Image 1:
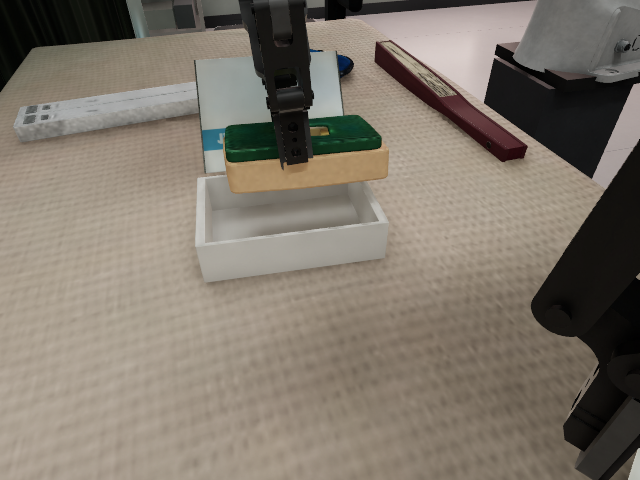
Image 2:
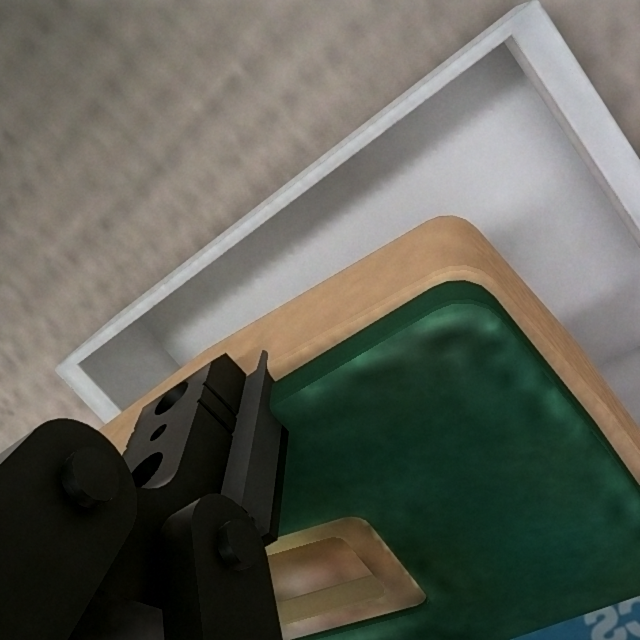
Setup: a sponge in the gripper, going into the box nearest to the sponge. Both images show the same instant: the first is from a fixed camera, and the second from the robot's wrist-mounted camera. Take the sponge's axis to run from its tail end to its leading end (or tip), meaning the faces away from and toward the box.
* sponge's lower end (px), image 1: (303, 170)
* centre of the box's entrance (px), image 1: (286, 197)
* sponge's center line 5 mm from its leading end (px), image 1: (302, 163)
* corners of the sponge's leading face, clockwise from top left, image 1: (227, 161), (365, 148), (390, 180), (225, 197)
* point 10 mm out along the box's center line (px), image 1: (285, 186)
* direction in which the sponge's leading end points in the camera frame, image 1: [0.04, 0.86, 0.51]
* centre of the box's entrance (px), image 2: (377, 375)
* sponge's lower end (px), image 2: (319, 464)
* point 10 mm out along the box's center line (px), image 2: (373, 397)
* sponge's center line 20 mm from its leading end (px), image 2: (311, 540)
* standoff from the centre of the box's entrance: 21.1 mm
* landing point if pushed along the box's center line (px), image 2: (335, 412)
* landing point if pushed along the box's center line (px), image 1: (304, 193)
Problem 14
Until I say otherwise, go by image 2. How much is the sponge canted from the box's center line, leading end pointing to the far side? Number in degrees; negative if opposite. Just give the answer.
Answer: -6.2
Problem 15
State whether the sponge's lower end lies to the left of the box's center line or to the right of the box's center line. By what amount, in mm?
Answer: 7.4 mm left
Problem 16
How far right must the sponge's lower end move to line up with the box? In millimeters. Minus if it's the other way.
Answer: 7.4
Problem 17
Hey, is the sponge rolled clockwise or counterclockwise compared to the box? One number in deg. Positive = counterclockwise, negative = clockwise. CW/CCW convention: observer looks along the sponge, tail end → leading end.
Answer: -0.7
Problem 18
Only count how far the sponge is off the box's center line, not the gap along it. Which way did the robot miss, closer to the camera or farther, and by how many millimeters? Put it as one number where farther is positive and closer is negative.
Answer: +12.3 mm
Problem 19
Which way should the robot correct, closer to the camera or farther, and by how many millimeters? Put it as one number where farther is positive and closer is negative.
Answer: -12.3 mm
